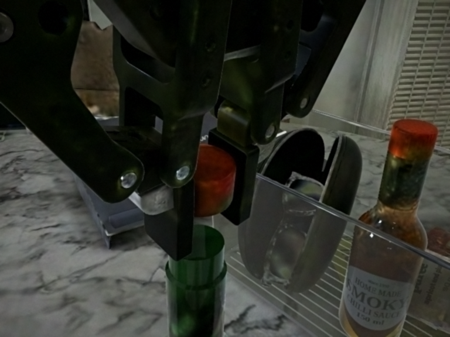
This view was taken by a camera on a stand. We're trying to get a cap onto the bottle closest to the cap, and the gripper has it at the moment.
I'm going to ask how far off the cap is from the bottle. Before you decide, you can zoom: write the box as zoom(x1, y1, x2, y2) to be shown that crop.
zoom(150, 140, 300, 290)
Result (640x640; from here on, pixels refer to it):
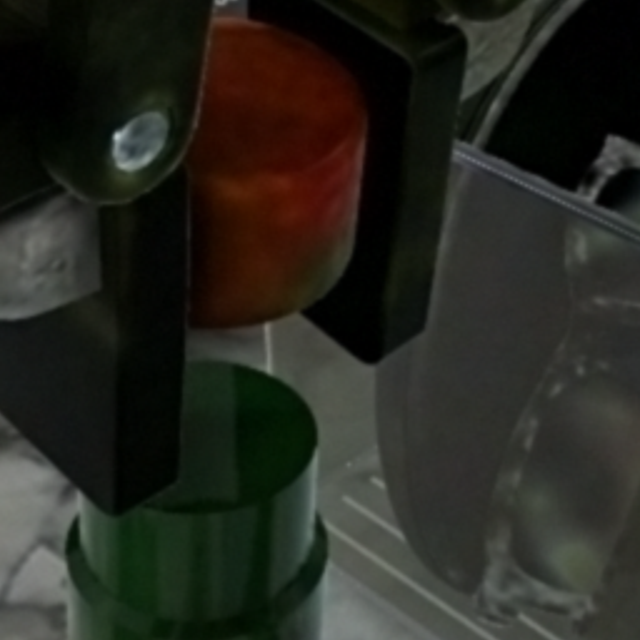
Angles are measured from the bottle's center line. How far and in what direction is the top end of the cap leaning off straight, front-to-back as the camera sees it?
8° toward the camera
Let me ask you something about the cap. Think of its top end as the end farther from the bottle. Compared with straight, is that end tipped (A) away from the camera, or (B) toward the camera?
B
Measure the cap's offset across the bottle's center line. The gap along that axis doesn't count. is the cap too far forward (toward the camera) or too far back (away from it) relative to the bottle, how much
too far back, 3 mm
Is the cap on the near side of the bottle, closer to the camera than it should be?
No
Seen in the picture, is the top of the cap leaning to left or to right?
right
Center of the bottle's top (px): x=197, y=432
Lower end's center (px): x=210, y=231
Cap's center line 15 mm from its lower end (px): x=215, y=97
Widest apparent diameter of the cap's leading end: 289 px
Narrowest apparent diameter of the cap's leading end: 188 px
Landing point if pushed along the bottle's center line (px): x=211, y=411
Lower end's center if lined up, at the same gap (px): x=195, y=250
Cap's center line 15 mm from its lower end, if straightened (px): x=209, y=84
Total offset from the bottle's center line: 3 mm
